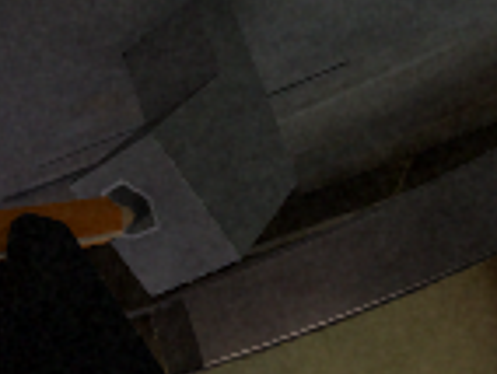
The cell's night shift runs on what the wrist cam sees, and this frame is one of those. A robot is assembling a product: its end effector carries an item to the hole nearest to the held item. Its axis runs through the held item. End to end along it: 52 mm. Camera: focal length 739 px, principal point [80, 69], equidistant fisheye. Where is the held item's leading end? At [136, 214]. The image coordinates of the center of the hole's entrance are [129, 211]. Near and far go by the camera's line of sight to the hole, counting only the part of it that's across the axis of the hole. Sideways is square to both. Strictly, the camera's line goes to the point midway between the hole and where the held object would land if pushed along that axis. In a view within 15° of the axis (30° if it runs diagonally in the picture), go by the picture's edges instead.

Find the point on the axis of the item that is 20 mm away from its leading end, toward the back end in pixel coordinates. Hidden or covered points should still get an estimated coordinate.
[72, 225]

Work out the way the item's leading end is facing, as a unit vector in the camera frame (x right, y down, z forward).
[0.70, 0.03, 0.72]

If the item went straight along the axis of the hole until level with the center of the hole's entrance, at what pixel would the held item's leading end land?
[145, 205]

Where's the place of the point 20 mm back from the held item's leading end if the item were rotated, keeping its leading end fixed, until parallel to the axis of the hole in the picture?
[85, 262]

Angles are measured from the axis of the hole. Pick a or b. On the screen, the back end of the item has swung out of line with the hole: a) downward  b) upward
b

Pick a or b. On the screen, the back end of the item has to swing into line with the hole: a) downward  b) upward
a

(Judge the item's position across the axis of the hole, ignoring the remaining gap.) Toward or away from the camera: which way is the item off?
Toward the camera

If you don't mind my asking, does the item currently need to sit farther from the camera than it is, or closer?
farther
